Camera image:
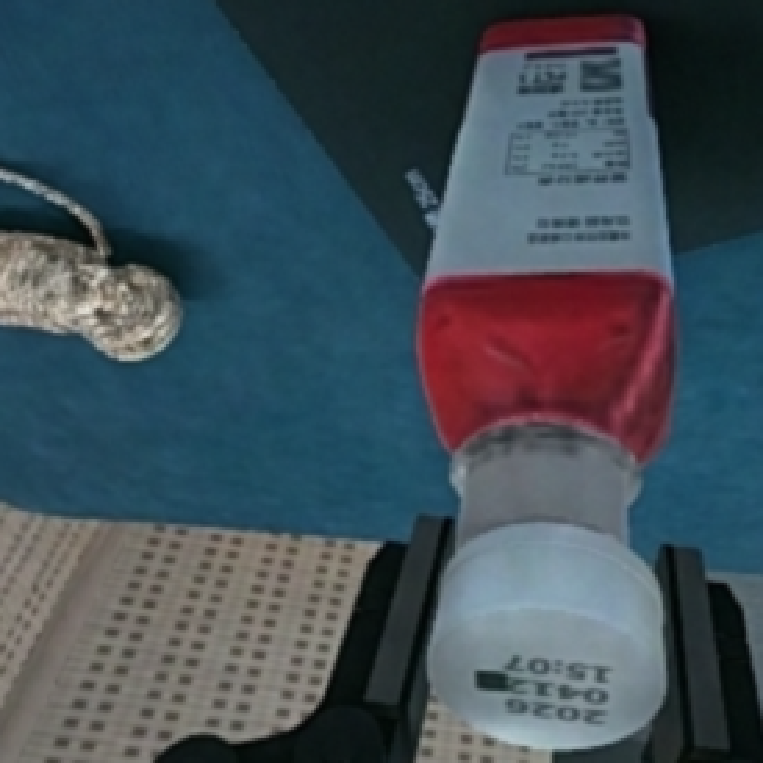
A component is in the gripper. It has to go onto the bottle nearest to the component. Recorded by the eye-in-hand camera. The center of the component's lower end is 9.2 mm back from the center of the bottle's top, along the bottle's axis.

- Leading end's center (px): (550, 599)
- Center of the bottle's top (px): (541, 557)
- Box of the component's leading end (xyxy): [441, 521, 662, 666]
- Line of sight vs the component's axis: 53 deg
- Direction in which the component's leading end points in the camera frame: [0.10, -0.53, 0.84]
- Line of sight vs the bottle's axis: 65 deg
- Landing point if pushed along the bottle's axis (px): (552, 552)

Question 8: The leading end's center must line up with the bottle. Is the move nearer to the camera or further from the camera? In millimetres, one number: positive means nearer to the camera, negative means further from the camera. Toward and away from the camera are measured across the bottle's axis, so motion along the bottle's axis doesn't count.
-2.5

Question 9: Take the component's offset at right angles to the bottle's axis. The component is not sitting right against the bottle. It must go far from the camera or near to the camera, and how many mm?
Far from the camera, by 2.5 mm.

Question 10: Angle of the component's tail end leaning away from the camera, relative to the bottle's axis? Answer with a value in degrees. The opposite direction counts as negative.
-15

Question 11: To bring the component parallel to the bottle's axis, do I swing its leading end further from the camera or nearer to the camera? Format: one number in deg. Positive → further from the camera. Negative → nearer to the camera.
-15
